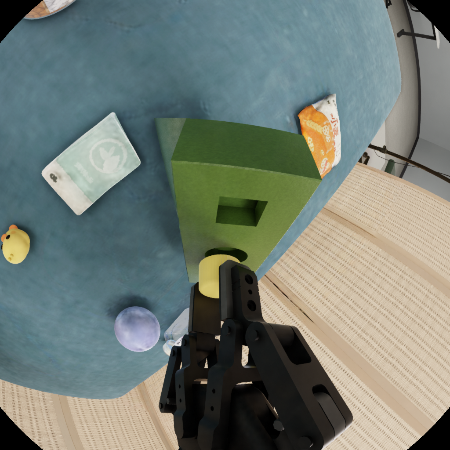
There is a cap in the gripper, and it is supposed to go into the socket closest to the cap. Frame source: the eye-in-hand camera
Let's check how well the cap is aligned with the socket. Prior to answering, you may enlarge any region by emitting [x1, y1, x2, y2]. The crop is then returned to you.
[170, 210, 270, 310]
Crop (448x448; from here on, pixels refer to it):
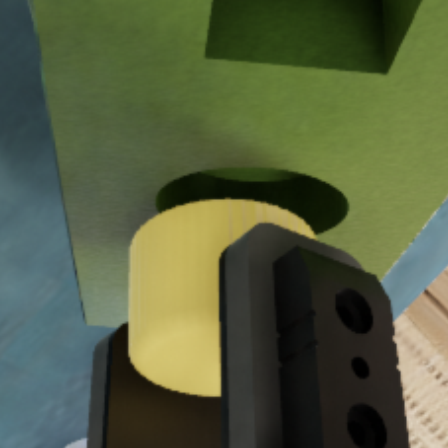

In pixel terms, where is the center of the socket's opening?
x=251, y=208

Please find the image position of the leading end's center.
x=223, y=250

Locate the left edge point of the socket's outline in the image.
x=155, y=204

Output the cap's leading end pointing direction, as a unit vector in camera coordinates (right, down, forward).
[-0.05, -0.73, 0.69]

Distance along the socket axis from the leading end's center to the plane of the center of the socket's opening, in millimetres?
6.2 mm

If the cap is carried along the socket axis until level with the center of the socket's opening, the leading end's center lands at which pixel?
x=225, y=215

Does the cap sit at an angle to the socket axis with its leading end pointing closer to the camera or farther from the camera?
Farther

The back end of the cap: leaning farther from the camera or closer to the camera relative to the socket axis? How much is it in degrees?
12° closer

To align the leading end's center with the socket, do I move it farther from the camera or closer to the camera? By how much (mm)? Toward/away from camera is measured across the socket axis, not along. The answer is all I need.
3.1 mm closer

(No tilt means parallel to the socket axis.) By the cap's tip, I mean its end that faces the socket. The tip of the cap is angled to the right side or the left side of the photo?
It is angled to the left side.

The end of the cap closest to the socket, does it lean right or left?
It leans left.
